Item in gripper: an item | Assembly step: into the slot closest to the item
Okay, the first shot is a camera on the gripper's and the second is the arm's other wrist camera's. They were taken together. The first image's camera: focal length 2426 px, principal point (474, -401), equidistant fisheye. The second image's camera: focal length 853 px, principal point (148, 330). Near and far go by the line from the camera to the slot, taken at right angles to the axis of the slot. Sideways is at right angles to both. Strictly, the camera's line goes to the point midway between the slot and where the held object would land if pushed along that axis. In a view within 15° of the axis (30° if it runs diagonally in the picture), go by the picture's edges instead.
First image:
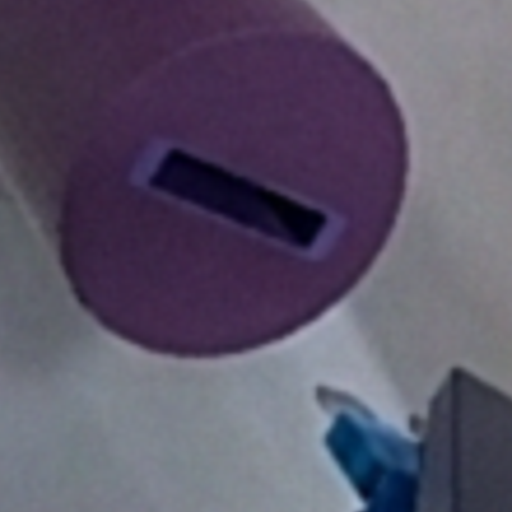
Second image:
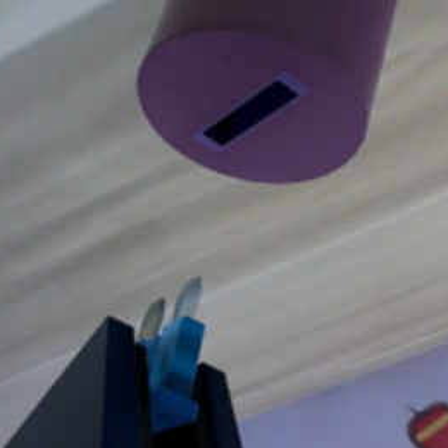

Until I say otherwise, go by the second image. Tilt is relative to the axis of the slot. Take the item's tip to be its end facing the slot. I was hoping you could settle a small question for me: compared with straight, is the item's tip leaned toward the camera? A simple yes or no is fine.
No

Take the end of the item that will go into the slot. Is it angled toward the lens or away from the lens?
Away from the lens

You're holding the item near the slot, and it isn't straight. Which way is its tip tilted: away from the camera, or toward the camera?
away

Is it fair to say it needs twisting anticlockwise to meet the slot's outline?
No

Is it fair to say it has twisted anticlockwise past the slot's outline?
Yes

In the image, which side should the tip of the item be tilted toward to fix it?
Right

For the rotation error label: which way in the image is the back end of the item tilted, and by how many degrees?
Right, 2°

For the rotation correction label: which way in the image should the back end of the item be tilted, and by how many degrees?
Left, 2°

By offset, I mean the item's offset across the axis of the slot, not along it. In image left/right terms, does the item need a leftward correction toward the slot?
No

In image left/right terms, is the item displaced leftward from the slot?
Yes
